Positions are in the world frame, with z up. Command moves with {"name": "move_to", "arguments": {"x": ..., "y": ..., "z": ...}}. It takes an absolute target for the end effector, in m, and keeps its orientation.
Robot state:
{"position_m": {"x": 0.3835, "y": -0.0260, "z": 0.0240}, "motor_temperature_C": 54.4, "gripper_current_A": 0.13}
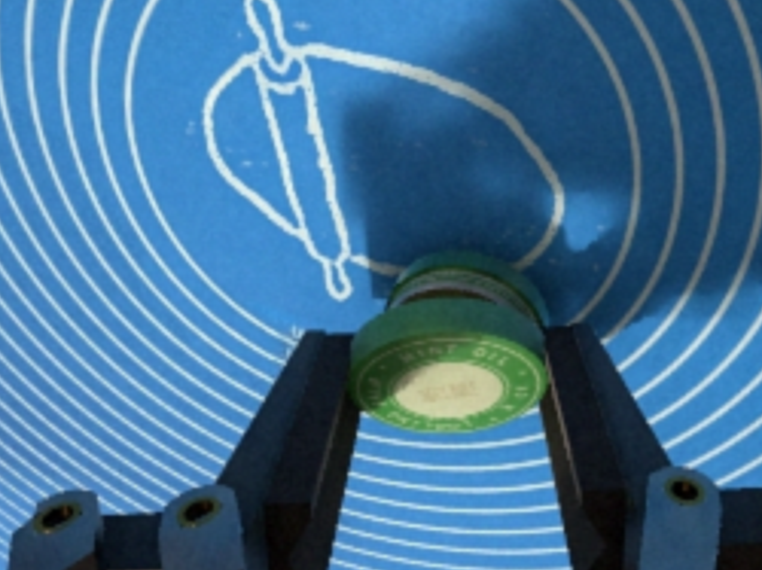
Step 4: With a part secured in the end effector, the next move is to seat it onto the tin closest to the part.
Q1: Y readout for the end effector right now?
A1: -0.0260
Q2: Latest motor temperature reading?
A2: 54.4 C
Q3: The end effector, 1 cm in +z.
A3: {"name": "move_to", "arguments": {"x": 0.3835, "y": -0.0260, "z": 0.0340}}
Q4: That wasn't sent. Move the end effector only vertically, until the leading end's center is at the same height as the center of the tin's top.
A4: {"name": "move_to", "arguments": {"x": 0.3835, "y": -0.0260, "z": 0.0130}}
